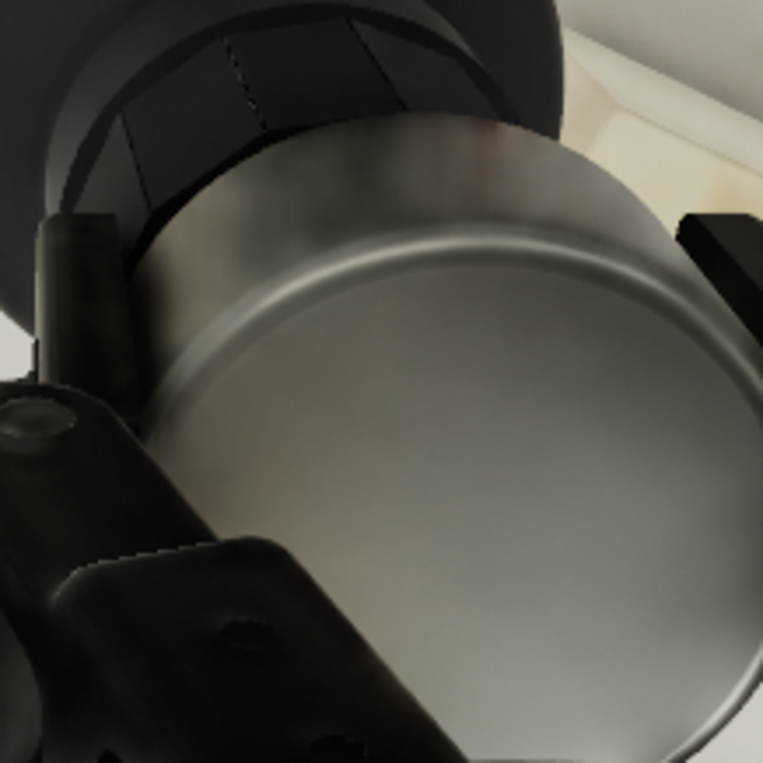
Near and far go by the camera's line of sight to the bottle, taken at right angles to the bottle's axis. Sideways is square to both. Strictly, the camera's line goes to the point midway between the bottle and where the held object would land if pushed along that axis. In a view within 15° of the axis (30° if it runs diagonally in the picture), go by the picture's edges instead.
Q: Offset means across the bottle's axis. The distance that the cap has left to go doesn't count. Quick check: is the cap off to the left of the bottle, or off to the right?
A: It's off to the right.
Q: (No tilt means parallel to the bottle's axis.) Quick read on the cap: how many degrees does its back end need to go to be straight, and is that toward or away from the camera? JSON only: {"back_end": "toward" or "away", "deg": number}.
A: {"back_end": "away", "deg": 6}
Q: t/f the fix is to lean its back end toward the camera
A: false
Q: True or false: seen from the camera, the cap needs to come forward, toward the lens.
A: True
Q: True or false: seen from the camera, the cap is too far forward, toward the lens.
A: False
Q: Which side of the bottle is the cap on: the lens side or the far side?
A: the far side
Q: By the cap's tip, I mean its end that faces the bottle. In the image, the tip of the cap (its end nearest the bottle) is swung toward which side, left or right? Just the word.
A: right
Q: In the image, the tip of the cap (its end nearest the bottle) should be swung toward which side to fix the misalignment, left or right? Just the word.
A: left
